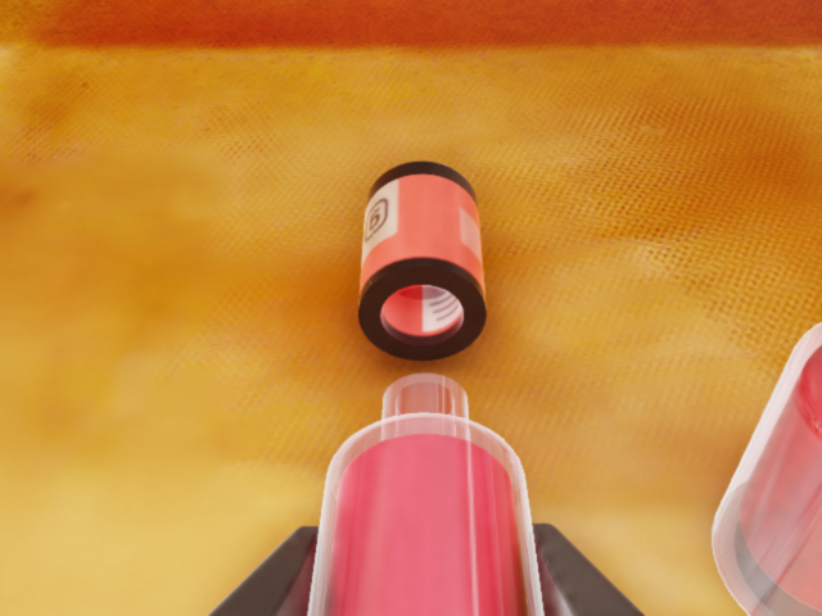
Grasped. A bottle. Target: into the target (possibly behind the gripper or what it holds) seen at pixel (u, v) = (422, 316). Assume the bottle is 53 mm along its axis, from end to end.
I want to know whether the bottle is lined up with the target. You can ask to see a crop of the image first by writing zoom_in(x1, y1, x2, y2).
zoom_in(210, 116, 710, 616)
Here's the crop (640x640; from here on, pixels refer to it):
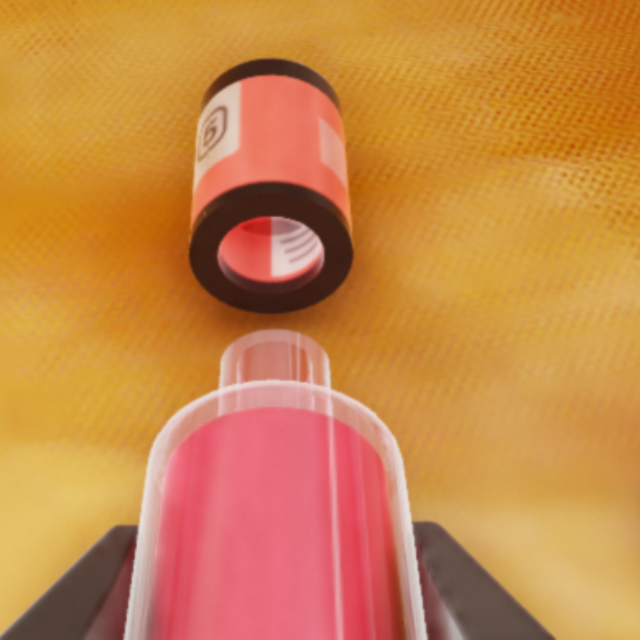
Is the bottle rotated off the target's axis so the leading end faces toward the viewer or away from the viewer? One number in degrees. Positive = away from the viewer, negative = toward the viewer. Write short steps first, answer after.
Leading end at (274, 366)
30 mm back along its center line: (275, 593)
If it were straight, that would be at (276, 594)
The difference has a component of 0.6 px toward the viewer
At about 5.22 px/mm, that's 0.6 / 5.22 = 0.1 mm
Its tail end leans asin(0.1 / 30) = 0° that way
=> 0
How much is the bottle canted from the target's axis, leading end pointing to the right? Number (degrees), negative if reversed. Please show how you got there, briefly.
Leading end at (274, 366)
30 mm back along its center line: (275, 593)
If it were straight, that would be at (276, 594)
The difference has a component of 1.1 px to the left
At about 10.07 px/mm, that's 1.1 / 10.07 = 0.1 mm
Its tail end leans asin(0.1 / 30) = 0° that way
=> 0
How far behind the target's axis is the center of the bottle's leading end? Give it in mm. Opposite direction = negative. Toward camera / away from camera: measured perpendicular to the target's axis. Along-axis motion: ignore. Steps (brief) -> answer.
Leading end at (274, 366), target at (271, 256)
Gap along the axis ≈ 17.7 mm
Pushed straight in, it lands at (274, 265)
Its miss has a component of 8.7 px away from the viewer
Scale that way ≈ 5.52 px/mm
Offset = 8.7 / 5.52 = 1.6 mm
=> 1.6
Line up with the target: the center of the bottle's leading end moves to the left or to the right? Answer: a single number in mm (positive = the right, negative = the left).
-0.4
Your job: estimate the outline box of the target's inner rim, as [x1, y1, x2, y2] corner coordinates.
[217, 216, 324, 294]
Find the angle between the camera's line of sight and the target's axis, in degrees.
43
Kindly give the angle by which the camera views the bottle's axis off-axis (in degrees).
49
